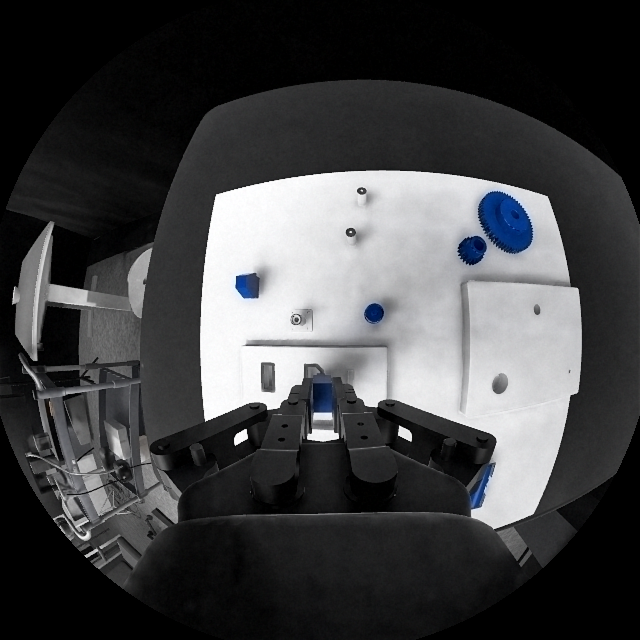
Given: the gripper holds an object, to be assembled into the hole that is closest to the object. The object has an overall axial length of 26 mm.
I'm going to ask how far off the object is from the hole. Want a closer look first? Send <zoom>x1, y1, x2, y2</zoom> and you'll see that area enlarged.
<zoom>250, 330, 350, 430</zoom>
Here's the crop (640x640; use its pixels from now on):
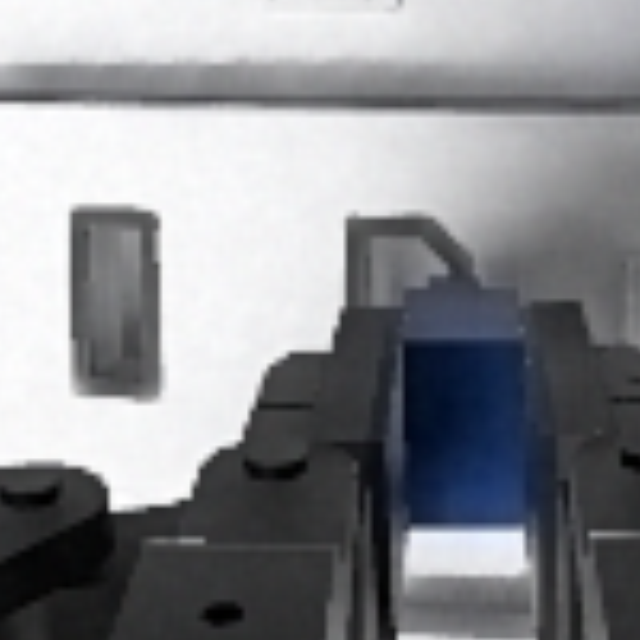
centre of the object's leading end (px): (462, 343)
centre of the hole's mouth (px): (408, 316)
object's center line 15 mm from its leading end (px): (462, 394)
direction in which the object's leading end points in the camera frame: [0.00, -0.09, 1.00]
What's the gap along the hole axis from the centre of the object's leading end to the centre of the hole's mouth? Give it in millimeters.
Unclear from this far: about 0 to 8 mm. A closer look would settle it.
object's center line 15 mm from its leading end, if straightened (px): (438, 372)
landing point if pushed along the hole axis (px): (466, 339)
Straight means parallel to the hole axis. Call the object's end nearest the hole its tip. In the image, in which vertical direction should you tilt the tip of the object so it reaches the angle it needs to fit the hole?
Down
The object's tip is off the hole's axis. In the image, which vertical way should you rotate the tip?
Down
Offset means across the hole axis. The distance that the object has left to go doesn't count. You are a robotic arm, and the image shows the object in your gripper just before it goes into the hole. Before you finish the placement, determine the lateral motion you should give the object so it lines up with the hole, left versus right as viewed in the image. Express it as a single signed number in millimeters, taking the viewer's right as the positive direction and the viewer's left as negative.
-6.9 mm
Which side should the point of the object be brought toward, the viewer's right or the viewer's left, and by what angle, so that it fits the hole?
The viewer's right, 10°
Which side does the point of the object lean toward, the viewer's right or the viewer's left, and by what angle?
The viewer's left, 10°
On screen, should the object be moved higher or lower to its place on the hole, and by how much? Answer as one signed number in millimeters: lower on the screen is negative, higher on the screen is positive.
+2.5 mm
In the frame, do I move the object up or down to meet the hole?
up
